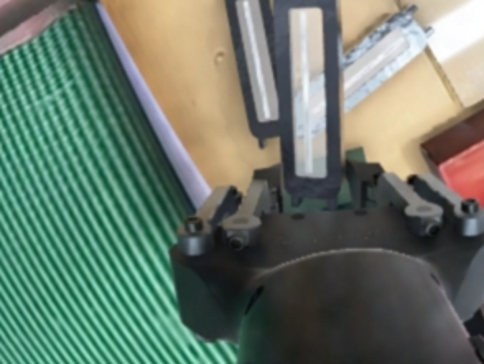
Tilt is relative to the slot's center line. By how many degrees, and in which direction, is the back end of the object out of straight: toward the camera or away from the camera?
2.1°, toward the camera
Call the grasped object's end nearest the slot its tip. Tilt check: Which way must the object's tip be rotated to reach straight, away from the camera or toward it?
The tip must be rotated 2.1° toward the camera.
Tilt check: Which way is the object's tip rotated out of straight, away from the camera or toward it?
The tip is rotated 2.1° away from the camera.
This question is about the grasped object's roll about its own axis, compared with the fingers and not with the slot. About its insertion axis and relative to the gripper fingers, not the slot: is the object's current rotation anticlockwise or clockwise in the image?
clockwise
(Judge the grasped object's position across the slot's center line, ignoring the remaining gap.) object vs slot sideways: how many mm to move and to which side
4.7 mm, right
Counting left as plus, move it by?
-4.7 mm
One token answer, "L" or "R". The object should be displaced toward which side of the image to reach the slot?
R
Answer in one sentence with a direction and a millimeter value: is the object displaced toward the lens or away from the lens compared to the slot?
It is displaced 4.7 mm away from the lens.
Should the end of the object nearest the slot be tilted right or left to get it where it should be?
right
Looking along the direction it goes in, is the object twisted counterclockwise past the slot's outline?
No.
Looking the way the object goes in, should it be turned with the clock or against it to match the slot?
Against it
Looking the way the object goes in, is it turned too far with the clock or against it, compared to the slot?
With it
